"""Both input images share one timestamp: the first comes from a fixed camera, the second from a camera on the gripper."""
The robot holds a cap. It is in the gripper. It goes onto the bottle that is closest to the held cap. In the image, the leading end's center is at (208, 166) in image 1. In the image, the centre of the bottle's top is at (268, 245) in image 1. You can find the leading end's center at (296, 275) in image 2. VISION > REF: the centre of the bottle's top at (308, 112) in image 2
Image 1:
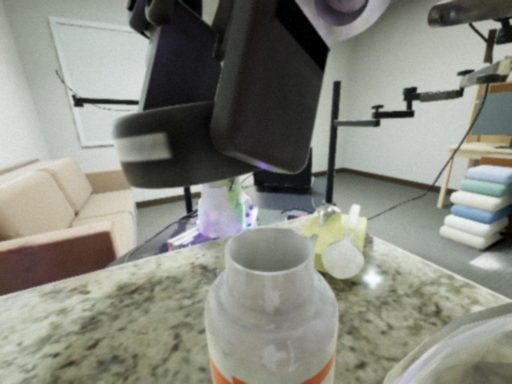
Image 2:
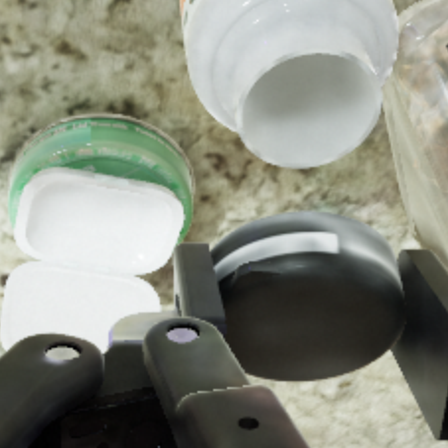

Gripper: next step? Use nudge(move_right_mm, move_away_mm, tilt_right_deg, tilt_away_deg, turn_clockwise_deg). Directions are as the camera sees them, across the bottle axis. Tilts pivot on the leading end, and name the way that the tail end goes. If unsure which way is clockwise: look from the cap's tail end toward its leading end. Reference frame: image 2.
nudge(10.4, -16.2, 5, -3, 0)
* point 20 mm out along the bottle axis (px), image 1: (267, 192)
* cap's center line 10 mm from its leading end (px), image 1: (200, 128)
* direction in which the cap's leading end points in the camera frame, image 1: [0.14, 0.94, 0.31]
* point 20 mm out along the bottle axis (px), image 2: (324, 170)
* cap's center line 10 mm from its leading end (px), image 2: (301, 314)
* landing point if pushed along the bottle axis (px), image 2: (276, 177)
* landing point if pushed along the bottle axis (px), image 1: (218, 264)
